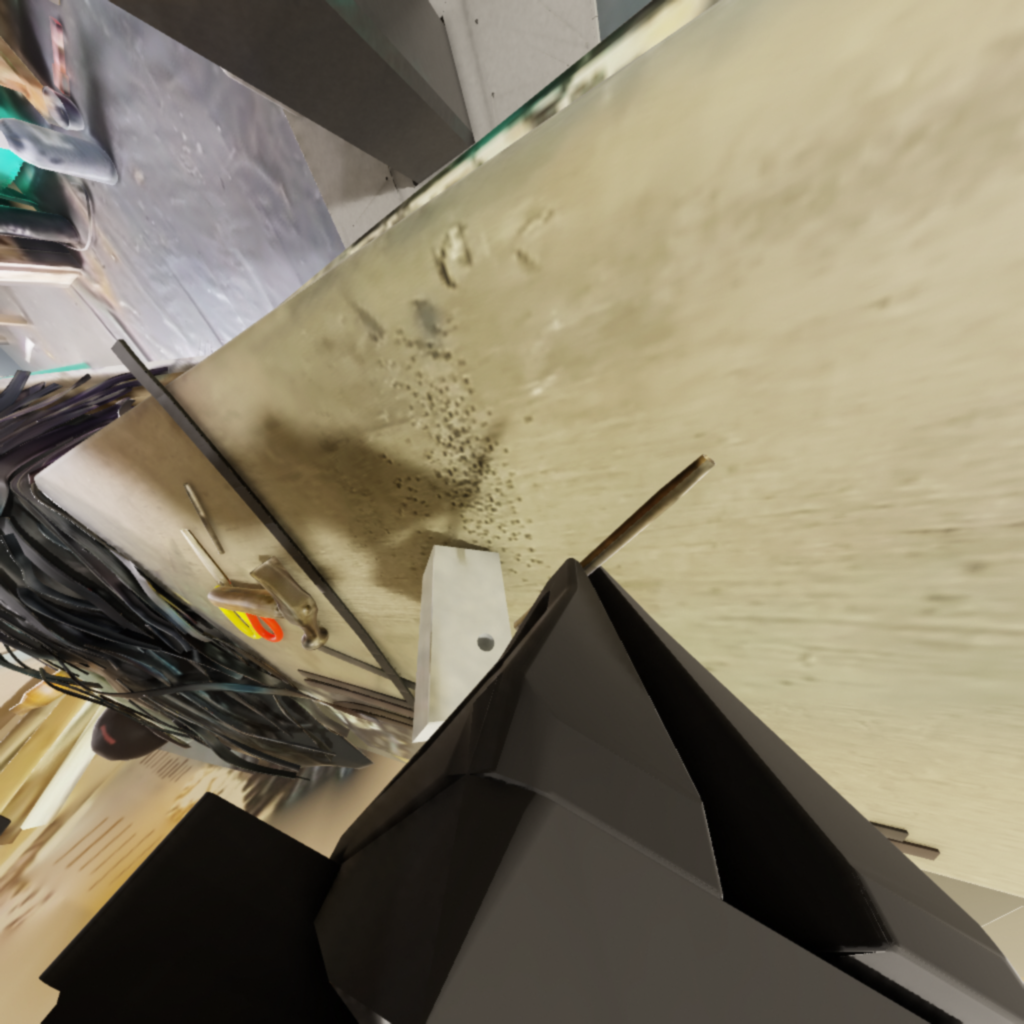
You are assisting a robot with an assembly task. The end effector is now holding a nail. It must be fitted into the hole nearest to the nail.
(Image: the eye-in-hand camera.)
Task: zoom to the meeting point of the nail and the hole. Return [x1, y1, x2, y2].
[460, 590, 560, 690]
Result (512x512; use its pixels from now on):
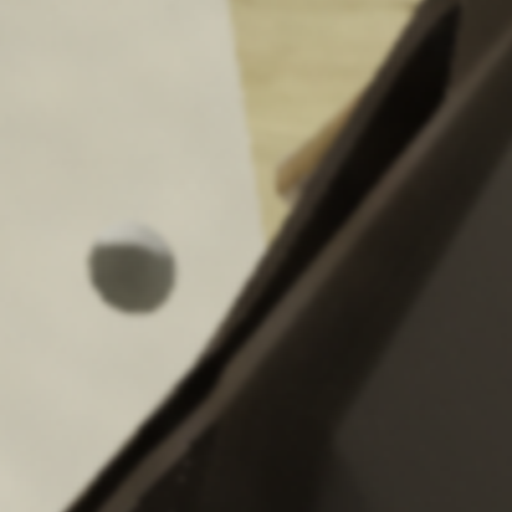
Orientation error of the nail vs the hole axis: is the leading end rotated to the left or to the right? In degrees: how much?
Unclear from this view: probably between 30.0 deg left and 13.0 deg right. A closer look or another angle would help.
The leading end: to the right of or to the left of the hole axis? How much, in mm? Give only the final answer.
Right, 4.1 mm
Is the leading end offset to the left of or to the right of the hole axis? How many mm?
Right, 4.1 mm
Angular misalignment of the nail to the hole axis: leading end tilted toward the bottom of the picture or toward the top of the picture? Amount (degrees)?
Can't tell exactly from this view: somewhere between 40.0 deg up and 2.0 deg down. A closer look or another angle would help.
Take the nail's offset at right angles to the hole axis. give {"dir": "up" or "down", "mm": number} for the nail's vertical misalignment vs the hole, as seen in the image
{"dir": "down", "mm": 5.8}
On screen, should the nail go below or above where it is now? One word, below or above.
above
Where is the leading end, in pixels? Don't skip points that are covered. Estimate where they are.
[298, 188]
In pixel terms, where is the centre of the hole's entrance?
[132, 267]
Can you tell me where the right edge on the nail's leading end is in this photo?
[327, 195]
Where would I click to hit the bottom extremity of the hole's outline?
[129, 314]
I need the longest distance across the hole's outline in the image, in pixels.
96 px
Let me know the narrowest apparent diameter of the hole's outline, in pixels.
85 px
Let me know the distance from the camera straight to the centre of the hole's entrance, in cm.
16.3 cm
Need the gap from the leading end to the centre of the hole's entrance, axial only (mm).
31.5 mm
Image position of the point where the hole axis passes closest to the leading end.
[252, 114]
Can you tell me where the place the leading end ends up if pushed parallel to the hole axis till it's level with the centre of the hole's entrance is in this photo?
[169, 334]
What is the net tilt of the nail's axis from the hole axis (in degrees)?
4.1 deg
